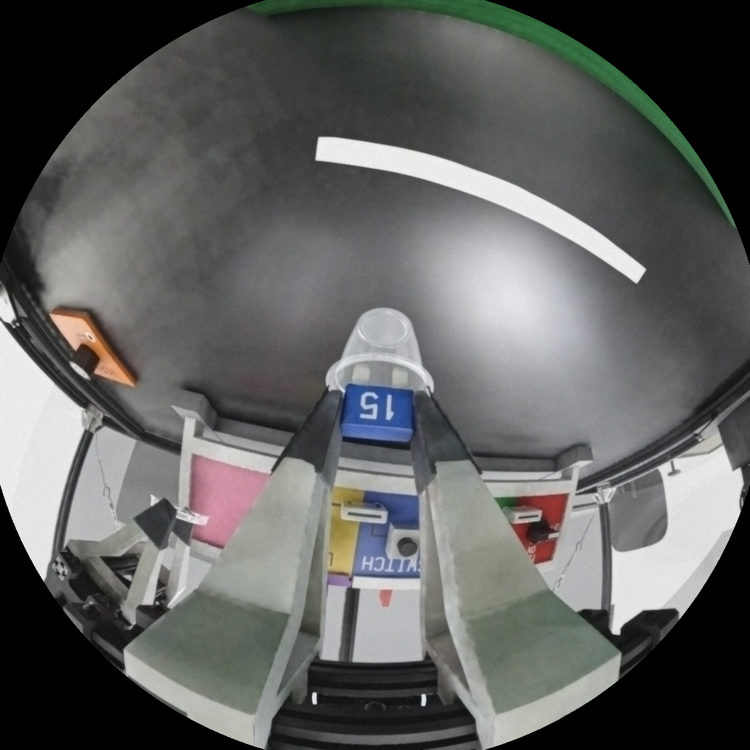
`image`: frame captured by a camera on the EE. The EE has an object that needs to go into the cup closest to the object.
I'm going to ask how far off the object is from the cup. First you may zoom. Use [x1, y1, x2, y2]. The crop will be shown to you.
[210, 190, 570, 550]
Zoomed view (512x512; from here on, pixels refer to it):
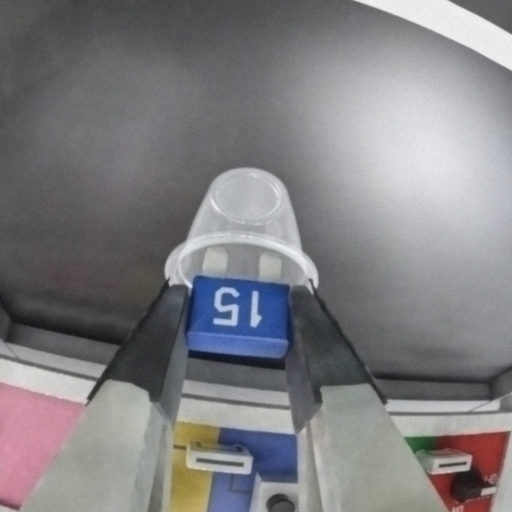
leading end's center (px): [244, 249]
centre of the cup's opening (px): [240, 284]
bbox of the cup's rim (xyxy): [175, 243, 306, 315]
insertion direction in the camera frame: [0.08, -0.81, 0.58]
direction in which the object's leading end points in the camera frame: [0.08, -0.81, 0.58]
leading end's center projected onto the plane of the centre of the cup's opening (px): [245, 232]
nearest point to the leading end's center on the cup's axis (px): [239, 300]

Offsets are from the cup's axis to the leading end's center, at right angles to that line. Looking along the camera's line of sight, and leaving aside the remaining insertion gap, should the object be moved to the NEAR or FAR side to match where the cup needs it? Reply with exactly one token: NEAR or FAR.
FAR

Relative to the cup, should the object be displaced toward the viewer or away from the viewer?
Away from the viewer

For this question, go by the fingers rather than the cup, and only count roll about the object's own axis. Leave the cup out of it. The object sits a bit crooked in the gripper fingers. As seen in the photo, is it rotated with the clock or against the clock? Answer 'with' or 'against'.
with

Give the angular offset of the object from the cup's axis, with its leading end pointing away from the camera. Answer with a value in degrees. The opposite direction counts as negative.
0

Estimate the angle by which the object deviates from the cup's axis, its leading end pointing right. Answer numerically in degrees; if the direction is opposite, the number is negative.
0
